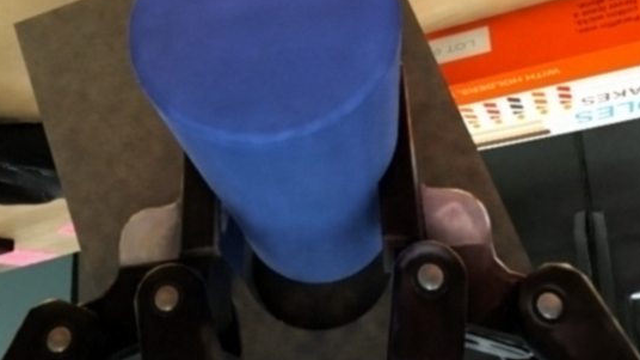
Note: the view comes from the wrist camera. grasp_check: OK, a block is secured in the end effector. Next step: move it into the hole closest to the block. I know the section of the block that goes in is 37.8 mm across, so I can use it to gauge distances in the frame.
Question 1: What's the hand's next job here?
Swing the block's tail end 6.1° toward the bottom of the picture, pivoting on its leading end. Shift the block 1.0 mm to the left and 9.1 mm toward the bottom of the picture. Then guide it straight in.
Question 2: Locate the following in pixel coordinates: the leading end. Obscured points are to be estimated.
x=318, y=210
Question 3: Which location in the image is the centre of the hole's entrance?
x=316, y=251
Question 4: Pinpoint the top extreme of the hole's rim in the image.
x=317, y=176
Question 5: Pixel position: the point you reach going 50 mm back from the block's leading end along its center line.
x=290, y=112
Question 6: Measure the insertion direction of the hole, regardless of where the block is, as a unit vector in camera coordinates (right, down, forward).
[0.04, 0.22, 0.98]
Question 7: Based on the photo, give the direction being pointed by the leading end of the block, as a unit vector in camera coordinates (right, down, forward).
[0.07, 0.32, 0.95]
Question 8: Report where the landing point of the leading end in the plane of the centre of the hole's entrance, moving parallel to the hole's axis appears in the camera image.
x=320, y=217
